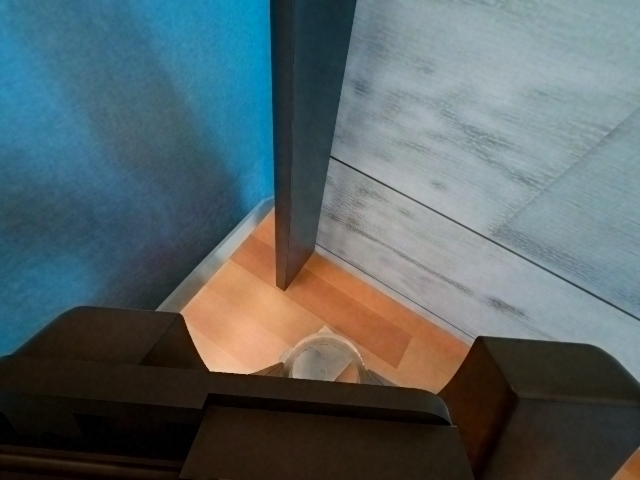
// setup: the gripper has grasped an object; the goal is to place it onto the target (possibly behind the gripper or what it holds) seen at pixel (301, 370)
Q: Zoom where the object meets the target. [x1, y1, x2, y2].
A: [240, 290, 410, 460]
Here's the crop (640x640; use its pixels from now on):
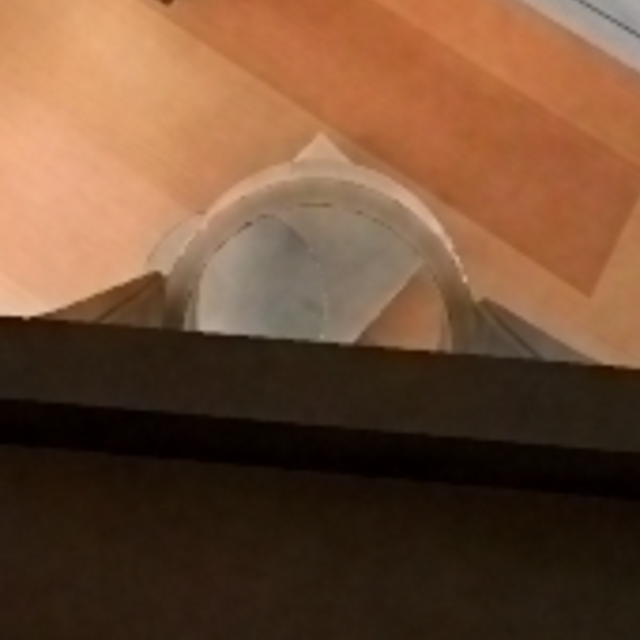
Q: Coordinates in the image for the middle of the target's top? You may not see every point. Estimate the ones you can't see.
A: [231, 304]
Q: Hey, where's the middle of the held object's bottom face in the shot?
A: [318, 311]
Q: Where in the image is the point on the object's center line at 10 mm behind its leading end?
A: [317, 334]
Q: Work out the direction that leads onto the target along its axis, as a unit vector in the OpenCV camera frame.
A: [-0.08, 0.47, 0.88]
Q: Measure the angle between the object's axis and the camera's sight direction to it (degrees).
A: 15
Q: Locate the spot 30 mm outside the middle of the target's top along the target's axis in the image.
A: [237, 280]
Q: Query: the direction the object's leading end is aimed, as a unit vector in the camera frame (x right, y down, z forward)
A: [0.03, 0.14, 0.99]
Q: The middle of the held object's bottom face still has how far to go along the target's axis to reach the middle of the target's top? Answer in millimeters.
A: Unclear when looking along the axis: roughly 14 to 34 mm. A side view would settle it.
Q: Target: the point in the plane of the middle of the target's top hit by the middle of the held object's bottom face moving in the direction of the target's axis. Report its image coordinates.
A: [306, 324]
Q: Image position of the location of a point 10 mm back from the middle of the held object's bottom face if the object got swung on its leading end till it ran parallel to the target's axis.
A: [326, 304]
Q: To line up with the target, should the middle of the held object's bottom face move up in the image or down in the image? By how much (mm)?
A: 3 mm up
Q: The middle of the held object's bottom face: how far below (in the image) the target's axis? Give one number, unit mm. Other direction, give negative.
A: 3
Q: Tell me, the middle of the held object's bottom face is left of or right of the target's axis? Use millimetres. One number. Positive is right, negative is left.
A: 11
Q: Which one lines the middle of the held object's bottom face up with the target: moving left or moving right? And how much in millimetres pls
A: 11 mm left
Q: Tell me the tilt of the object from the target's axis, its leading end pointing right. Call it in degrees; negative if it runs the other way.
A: 6
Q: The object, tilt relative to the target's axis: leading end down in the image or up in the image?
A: up
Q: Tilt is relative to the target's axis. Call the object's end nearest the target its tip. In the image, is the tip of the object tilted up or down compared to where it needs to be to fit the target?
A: up
